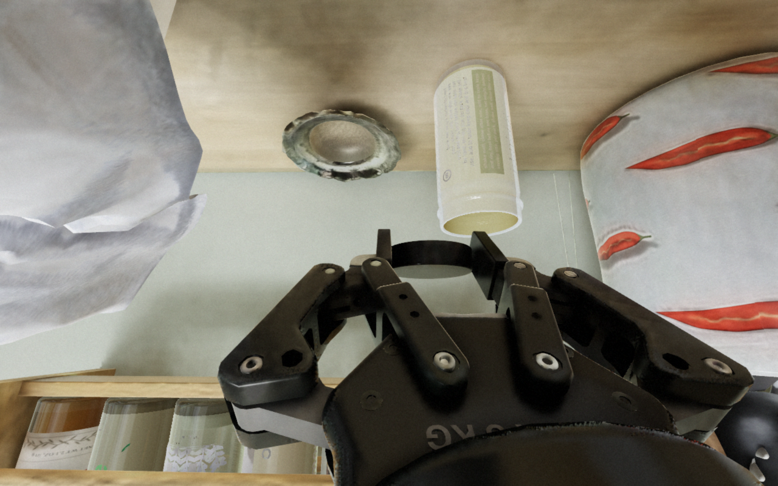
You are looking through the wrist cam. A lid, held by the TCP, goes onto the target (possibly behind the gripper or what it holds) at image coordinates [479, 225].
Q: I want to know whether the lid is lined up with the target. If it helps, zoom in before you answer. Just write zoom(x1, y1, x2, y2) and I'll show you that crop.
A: zoom(290, 60, 580, 350)
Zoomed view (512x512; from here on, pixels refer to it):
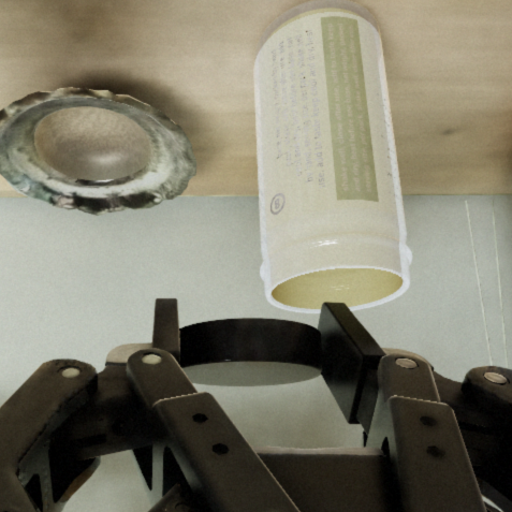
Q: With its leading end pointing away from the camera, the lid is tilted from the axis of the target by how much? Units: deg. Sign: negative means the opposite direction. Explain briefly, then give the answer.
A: If it were straight, the lid would be seen about 75° from end-on
It's seen about 76° from end-on
Its tail end leans 76 - 75 = 1° further from the camera, so its leading end points nearer to the camera
=> -1
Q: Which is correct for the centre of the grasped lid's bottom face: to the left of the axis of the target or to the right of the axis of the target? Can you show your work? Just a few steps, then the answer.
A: Leading end at [243, 338], target at [335, 292]
Gap along the axis ≈ 13.0 mm
Pushed straight on, it lands at [242, 301]
Its miss has a component of 92.8 px to the left
Scale that way ≈ 3.04 px/mm
Offset = 92.8 / 3.04 = 30.5 mm
=> Left
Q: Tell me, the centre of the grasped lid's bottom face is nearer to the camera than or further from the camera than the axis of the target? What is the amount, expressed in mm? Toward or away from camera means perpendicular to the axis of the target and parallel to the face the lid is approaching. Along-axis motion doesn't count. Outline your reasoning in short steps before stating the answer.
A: Leading end at [243, 338], target at [335, 292]
Gap along the axis ≈ 13.0 mm
Pushed straight on, it lands at [242, 301]
Its miss has a component of 3.1 px further from the camera
Scale that way ≈ 0.97 px/mm
Offset = 3.1 / 0.97 = 3.2 mm
=> 3.2 mm further
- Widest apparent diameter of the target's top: 147 px
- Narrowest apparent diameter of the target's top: 46 px
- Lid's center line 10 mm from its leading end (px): [244, 367]
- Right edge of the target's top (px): [410, 287]
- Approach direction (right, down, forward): [0.01, -0.96, 0.29]
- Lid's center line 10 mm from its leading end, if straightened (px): [244, 367]
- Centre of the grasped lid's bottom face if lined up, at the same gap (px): [338, 331]
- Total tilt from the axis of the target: 1°
